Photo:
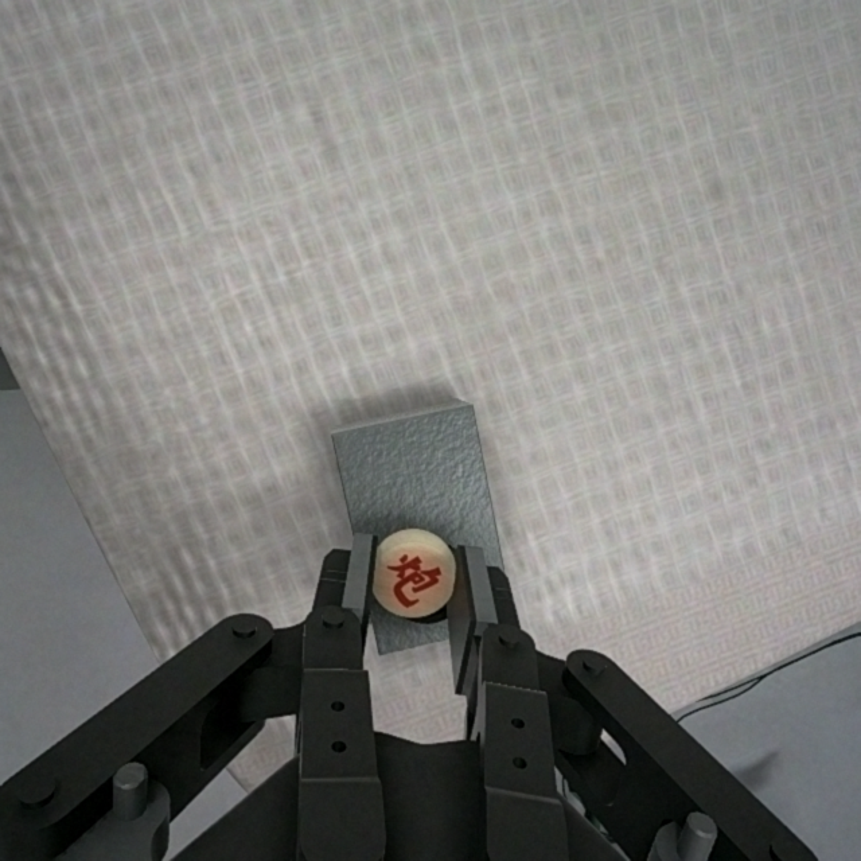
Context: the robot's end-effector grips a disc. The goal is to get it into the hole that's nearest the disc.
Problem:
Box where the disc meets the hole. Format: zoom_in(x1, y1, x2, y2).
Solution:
zoom_in(260, 400, 520, 660)
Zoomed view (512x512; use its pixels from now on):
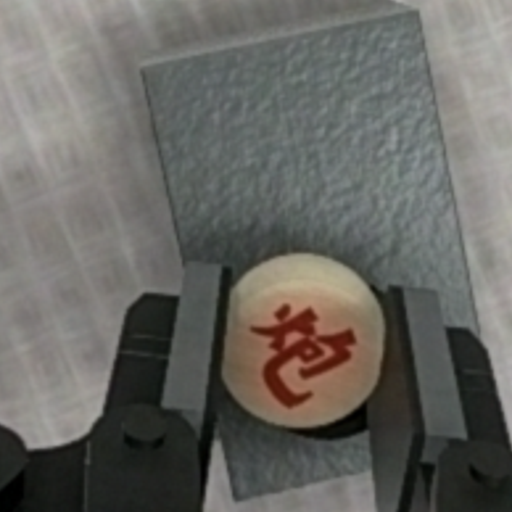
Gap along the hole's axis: 7 mm
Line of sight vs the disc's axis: 28 degrees
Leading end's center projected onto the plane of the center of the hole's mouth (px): (296, 309)
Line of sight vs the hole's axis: 19 degrees
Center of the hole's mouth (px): (330, 358)
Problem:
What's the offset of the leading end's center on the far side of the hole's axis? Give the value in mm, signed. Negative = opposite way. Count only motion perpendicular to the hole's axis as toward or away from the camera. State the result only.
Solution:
-9
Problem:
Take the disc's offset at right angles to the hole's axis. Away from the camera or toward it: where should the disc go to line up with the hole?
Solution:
Away from it
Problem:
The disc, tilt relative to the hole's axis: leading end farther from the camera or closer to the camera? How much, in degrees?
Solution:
Closer, 10 degrees
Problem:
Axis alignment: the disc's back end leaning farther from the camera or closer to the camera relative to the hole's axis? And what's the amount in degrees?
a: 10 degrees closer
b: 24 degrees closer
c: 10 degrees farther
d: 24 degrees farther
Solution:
c
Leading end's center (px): (300, 322)
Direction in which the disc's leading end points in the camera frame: [-0.04, -0.30, 0.95]
